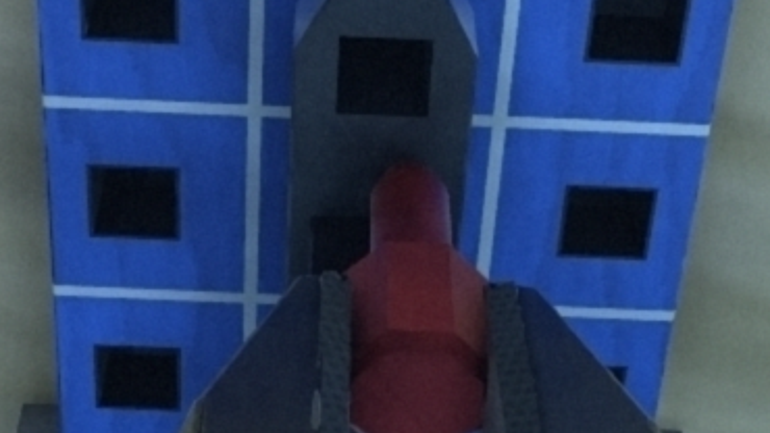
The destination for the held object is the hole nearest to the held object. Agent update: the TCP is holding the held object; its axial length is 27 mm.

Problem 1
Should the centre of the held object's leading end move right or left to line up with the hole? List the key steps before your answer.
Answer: Leading end at x=408, y=180, hole at x=384, y=77
Gap along the axis ≈ 1.5 mm
Pushed straight in, it lands at x=408, y=168
Its miss has a component of 22.1 px right
Scale that way ≈ 12.1 px/mm
Offset = 22.1 / 12.1 = 1.8 mm
Answer: left

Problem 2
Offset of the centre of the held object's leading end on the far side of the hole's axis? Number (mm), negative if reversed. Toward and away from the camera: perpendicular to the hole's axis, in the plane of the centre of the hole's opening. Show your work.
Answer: Leading end at x=408, y=180, hole at x=384, y=77
Gap along the axis ≈ 1.5 mm
Pushed straight in, it lands at x=408, y=168
Its miss has a component of 92.1 px to the far side
Scale that way ≈ 9.87 px/mm
Offset = 92.1 / 9.87 = 9.3 mm
Answer: 9.3

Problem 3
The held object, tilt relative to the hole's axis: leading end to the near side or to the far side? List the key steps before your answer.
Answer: If it were straight, the held object would be seen about 38° from end-on
It's seen about 35° from end-on
Its rear end leans 38 - 35 = 3° to the near side, so its leading end points to the far side
Answer: far side

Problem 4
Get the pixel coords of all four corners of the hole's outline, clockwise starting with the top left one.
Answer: x=338, y=35, x=434, y=39, x=428, y=117, x=335, y=113

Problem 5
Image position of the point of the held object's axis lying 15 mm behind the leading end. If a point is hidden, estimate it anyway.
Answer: x=412, y=293

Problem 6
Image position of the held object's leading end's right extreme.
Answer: x=440, y=179

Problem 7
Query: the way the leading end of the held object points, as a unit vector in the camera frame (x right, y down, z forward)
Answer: [0.01, -0.46, 0.89]
